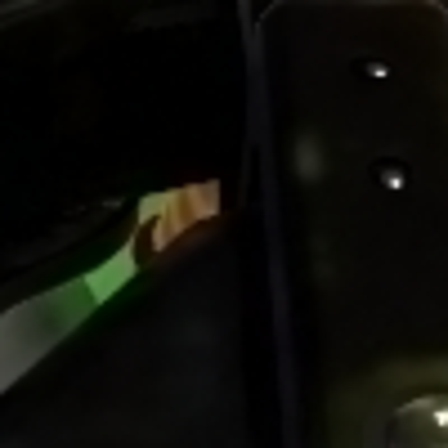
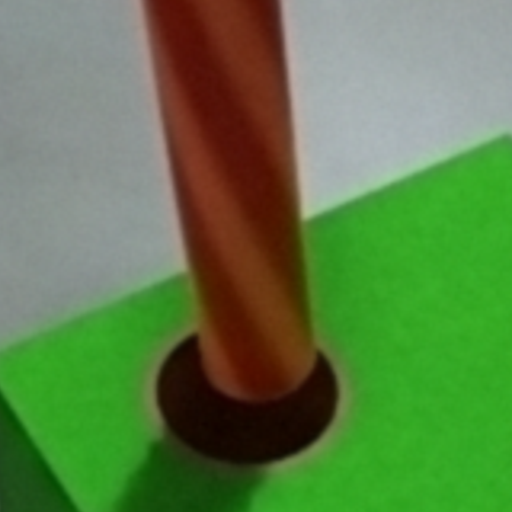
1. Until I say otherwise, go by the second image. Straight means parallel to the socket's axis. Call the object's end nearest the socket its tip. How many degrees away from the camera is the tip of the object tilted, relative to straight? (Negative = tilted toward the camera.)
-3°
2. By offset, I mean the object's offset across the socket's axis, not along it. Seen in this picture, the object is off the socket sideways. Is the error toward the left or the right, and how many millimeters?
Toward the right, 0.8 mm
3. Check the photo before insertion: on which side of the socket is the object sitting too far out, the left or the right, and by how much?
The right, 0.8 mm
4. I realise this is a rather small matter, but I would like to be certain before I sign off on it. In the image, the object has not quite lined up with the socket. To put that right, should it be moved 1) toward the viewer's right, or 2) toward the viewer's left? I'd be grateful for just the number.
2
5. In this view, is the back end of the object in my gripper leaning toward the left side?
Yes
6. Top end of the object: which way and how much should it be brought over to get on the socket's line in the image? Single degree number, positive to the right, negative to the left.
7°
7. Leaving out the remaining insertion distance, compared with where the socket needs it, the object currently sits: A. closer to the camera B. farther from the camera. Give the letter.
B
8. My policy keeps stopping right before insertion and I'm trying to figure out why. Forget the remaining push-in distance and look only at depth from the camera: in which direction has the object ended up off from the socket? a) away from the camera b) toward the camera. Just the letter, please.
a
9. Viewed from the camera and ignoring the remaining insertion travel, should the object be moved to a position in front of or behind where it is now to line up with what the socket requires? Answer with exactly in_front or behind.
in_front
